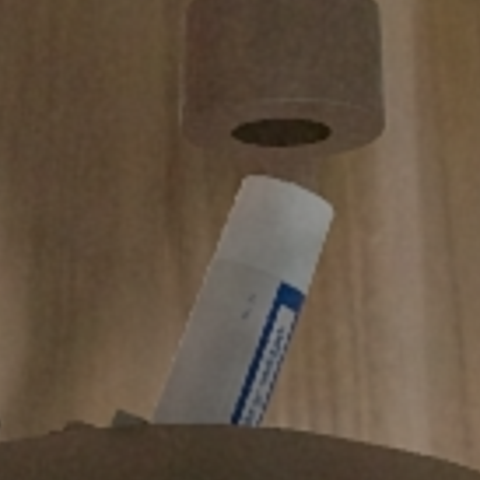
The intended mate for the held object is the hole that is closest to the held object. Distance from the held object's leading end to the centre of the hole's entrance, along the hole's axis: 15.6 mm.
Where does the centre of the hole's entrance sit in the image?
(281,133)
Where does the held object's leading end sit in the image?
(288,195)
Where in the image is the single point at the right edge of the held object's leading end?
(334,211)
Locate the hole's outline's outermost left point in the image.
(231,134)
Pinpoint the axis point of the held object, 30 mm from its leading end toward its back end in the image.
(233,345)
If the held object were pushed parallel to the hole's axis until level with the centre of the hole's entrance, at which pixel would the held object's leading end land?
(287,117)
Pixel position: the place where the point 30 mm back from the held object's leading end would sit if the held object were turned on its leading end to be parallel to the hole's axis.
(290,357)
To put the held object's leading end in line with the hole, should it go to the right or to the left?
left
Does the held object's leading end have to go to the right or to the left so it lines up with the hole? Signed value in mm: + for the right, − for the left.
-1.3
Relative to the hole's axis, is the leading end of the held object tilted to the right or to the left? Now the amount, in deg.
right, 20°
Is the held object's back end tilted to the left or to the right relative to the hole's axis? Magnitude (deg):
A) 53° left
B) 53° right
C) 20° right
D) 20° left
D
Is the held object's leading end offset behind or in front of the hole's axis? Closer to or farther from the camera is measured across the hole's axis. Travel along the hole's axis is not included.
in front
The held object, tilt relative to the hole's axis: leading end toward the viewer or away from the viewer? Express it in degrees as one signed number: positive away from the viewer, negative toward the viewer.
3
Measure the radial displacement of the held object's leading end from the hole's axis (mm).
10.8 mm
